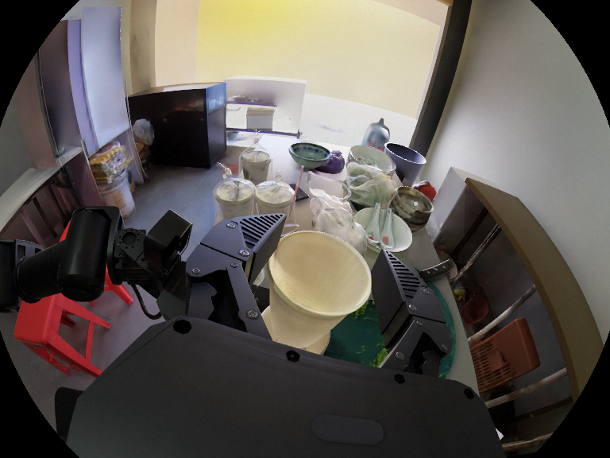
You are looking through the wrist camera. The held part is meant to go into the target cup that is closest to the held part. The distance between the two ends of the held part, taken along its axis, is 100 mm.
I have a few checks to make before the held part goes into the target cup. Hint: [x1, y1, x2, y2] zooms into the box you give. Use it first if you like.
[210, 230, 350, 370]
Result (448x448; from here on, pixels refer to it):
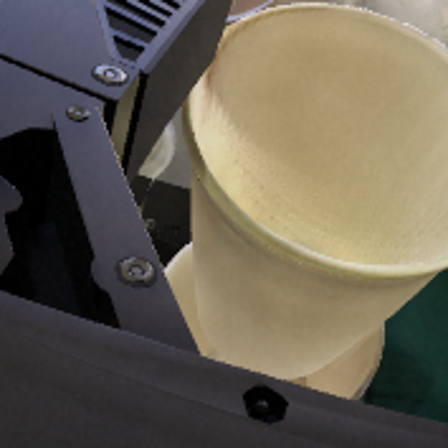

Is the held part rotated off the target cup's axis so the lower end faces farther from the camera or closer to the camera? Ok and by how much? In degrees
Closer, 5 degrees

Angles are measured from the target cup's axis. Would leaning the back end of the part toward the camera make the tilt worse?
No

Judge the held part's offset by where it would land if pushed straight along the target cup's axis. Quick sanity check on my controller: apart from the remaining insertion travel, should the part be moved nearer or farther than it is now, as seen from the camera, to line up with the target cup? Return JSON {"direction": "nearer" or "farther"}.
{"direction": "nearer"}

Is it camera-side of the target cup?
No.

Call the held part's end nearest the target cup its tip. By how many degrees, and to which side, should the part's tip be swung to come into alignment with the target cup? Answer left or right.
4 degrees, right

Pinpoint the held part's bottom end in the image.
x=274, y=307

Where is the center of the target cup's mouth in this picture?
x=268, y=321

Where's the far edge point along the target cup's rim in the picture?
x=293, y=228

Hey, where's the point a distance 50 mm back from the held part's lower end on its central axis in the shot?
x=309, y=232

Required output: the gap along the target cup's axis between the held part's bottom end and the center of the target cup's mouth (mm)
4 mm

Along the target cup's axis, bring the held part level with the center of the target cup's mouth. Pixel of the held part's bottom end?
x=273, y=311

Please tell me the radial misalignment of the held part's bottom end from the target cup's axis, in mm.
4 mm
